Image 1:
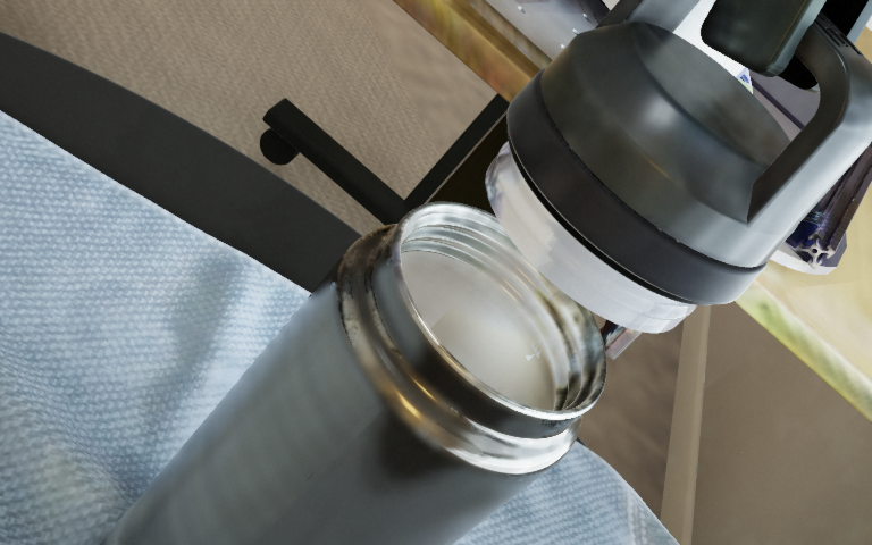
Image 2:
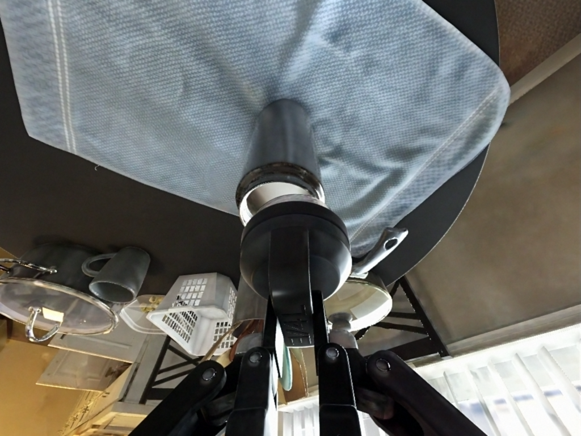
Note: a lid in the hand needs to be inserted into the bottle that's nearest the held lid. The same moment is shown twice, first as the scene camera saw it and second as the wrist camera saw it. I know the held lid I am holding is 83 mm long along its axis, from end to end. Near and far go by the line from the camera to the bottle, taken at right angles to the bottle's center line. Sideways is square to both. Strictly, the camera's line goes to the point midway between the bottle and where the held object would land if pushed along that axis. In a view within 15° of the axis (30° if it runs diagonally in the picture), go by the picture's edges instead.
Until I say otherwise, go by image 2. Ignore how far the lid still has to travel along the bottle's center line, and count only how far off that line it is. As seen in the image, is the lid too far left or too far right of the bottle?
Too far right

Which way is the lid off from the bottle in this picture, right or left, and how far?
Right, 12.8 mm

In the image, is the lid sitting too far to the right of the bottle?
Yes

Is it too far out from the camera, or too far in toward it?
Too far in toward the camera, 6.3 mm.

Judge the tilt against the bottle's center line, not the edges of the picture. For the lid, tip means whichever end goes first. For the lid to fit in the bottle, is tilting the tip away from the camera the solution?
No
